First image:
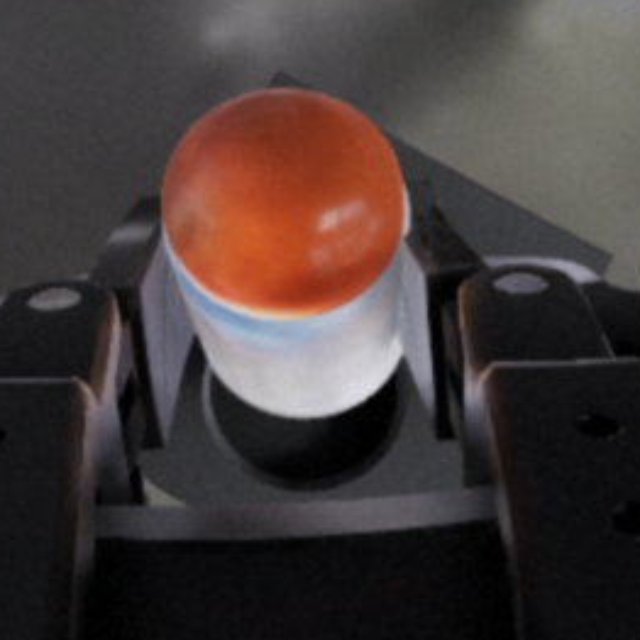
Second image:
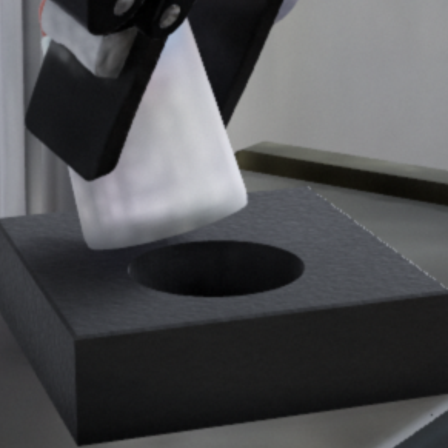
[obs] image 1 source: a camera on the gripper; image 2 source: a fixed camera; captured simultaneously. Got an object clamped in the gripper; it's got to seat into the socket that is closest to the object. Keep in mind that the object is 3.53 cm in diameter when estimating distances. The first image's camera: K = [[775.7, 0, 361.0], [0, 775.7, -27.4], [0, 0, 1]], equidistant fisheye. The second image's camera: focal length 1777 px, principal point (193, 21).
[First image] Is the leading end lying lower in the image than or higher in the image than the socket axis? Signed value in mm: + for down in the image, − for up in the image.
-13.2
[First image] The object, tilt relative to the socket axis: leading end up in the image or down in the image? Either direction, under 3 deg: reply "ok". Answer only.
Down
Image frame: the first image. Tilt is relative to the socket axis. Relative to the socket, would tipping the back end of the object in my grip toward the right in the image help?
Yes
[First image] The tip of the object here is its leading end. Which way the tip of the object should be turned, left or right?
It should be turned to the left.
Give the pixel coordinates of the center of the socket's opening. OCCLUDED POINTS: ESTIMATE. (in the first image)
(304, 395)
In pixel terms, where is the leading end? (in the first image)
(303, 322)
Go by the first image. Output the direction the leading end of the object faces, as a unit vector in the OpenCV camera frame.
[-0.01, 0.69, 0.72]
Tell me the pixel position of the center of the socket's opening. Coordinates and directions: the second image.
(216, 267)
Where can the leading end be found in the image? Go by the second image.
(168, 225)
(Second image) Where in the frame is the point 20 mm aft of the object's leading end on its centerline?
(142, 134)
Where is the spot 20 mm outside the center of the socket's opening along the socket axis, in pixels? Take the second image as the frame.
(214, 173)
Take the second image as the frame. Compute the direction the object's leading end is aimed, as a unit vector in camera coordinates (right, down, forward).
[0.27, 0.96, 0.04]
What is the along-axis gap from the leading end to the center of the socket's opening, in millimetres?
6.4 mm
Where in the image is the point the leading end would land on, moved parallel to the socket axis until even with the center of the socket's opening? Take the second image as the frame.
(168, 254)
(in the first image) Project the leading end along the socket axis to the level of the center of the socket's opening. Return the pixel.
(303, 324)
